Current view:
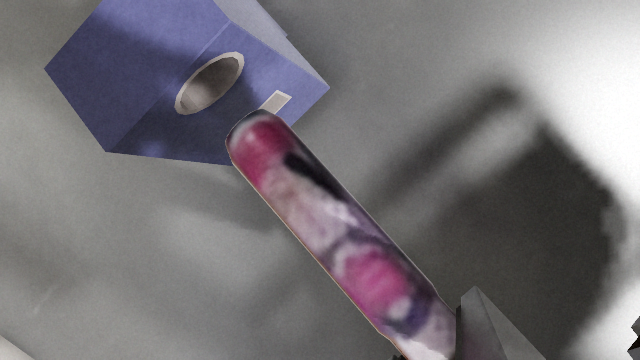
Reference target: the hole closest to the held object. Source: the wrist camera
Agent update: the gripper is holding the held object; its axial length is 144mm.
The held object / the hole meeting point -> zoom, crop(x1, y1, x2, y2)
crop(70, 0, 380, 310)
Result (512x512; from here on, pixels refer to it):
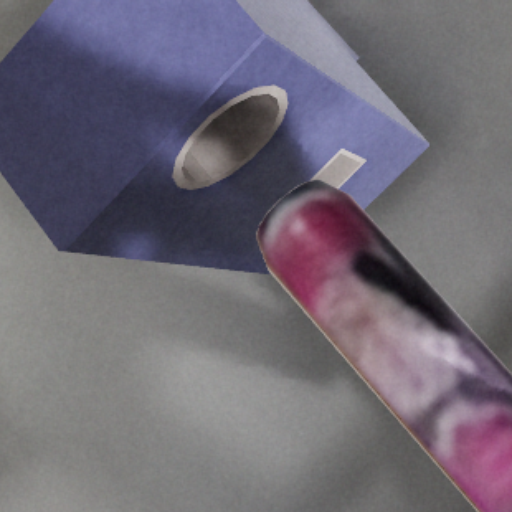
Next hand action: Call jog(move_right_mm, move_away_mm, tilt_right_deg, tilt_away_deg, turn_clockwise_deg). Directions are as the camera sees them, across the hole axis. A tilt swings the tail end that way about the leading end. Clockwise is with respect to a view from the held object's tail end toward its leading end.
jog(0.1, -0.2, -2, 0, 0)
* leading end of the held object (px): (288,210)
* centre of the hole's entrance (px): (231,139)
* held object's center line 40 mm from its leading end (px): (467,411)
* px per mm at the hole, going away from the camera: 3.1
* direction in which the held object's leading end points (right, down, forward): [-0.65, -0.73, 0.21]
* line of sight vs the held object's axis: 69 deg
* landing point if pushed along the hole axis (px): (231,140)
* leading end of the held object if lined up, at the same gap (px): (289,209)
